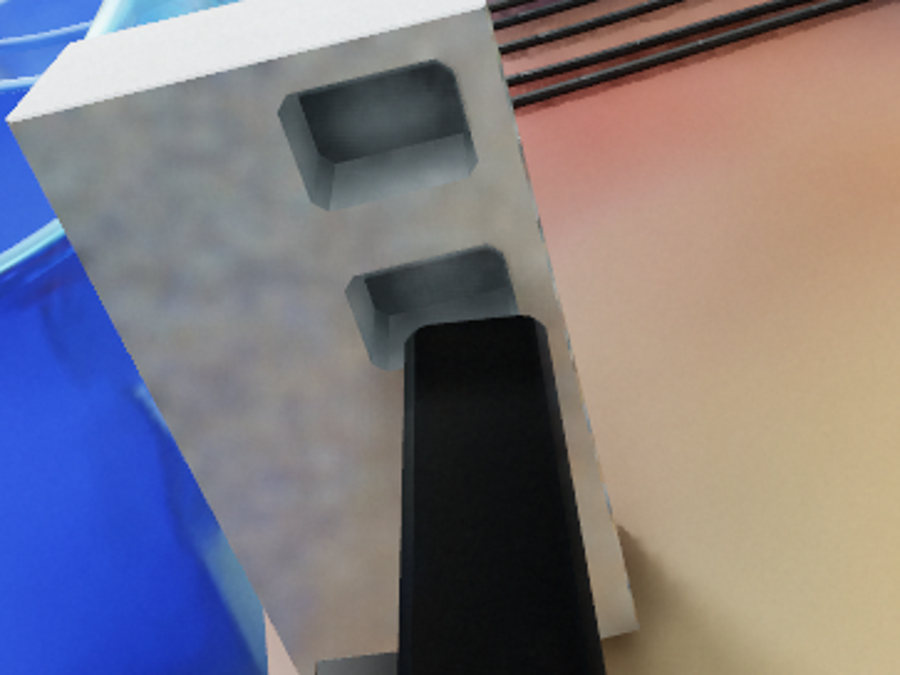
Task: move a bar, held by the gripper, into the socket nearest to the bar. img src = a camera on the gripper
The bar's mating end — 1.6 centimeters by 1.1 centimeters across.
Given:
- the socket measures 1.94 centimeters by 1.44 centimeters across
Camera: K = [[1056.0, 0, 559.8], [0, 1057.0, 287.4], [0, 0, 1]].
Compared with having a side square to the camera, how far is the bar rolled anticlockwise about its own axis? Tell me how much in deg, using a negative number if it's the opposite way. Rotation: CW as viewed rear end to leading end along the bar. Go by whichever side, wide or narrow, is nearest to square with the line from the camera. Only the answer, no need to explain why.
1.7

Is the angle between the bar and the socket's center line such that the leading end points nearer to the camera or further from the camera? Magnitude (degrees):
Nearer, 1.4°

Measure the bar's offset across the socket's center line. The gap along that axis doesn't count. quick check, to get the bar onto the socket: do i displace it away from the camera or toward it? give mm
toward the camera, 2 mm

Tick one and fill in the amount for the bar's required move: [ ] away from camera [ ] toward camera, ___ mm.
Toward camera, 2 mm

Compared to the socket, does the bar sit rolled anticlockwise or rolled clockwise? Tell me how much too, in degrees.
Clockwise, 8.7°

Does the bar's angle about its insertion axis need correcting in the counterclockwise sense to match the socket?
Yes.

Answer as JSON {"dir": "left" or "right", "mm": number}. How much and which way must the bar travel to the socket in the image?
{"dir": "left", "mm": 5}

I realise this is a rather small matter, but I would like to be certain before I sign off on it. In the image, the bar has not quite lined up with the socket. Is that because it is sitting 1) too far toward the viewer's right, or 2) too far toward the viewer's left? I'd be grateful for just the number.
1
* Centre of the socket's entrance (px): [436, 309]
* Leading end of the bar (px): [478, 352]
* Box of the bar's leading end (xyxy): [407, 306, 545, 395]
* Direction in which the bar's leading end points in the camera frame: [-0.11, -0.54, 0.84]
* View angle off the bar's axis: 36.1°
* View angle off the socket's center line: 32.3°
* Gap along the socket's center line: 7 mm
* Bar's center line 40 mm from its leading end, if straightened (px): [505, 620]
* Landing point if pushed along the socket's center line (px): [475, 320]
